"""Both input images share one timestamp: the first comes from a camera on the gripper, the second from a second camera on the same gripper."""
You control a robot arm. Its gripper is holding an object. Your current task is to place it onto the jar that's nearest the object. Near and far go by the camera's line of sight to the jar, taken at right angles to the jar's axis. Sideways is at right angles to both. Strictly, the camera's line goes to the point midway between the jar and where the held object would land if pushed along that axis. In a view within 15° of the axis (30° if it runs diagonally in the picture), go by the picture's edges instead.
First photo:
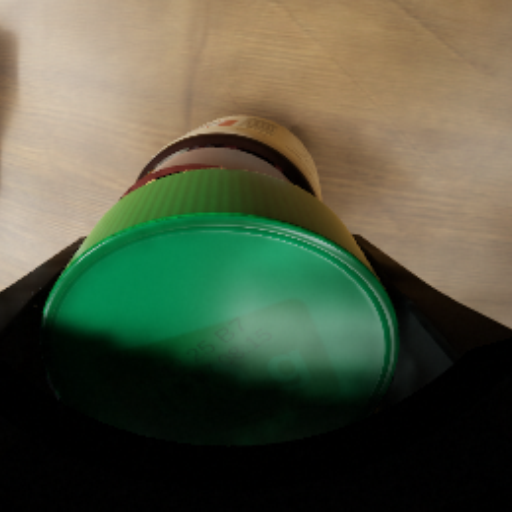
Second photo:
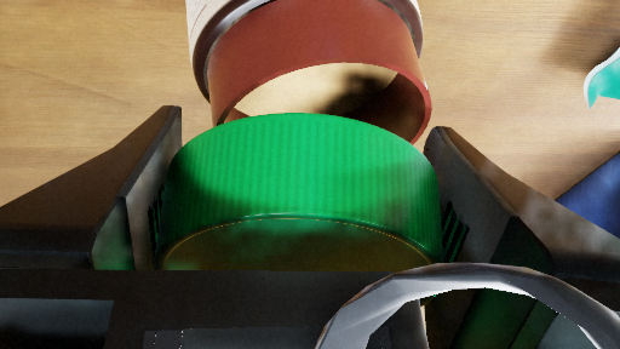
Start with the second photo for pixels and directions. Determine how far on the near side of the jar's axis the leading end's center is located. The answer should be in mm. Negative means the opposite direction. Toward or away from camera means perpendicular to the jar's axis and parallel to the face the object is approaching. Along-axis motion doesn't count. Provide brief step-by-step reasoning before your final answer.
The second photo: leading end at [302, 194], jar at [323, 131]
The first photo: leading end at [220, 309], jar at [202, 268]
Let g be the gap along the axis, d the offset away from the second photo's camera, and s the offset to the right in the second photo
s ≈ -8.6 mm
In the second photo it looks 14.5 mm out along the axis: 0.83 g + 0.55 d + 0.02 s = 14.5
In the first photo it looks 6.7 mm out along the axis: 0.52 g - 0.68 d + 0.51 s = 6.7
Solving: g = 18.9 mm, d = -1.8 mm
So: 1.8
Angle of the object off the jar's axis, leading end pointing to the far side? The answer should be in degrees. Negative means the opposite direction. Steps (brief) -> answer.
If it were straight, the object would be seen about 61° from end-on
It's seen about 59° from end-on
Its tail end leans 61 - 59 = 2° to the near side, so its leading end points to the far side
So: 2
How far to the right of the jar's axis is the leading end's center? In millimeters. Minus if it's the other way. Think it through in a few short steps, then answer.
Leading end at [302, 194], jar at [323, 131]
Gap along the axis ≈ 18.7 mm
Pushed straight on, it lands at [291, 133]
Its miss has a component of 32.2 px left
Scale that way ≈ 3.73 px/mm
Offset = 32.2 / 3.73 = 8.6 mm
So: -8.6
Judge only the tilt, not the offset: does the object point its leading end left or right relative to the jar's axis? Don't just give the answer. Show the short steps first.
Leading end at [302, 194]
20 mm back along its center line: [299, 267]
If it were straight, that would be at [314, 267]
The difference has a component of 15.2 px left
At about 4.22 px/mm, that's 15.2 / 4.22 = 3.6 mm
Its tail end leans asin(3.6 / 20) = 10° that way, so its leading end points right
So: right
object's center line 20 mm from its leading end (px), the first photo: [218, 368]
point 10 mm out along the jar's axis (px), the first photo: [193, 286]
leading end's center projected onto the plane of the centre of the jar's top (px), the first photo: [234, 272]
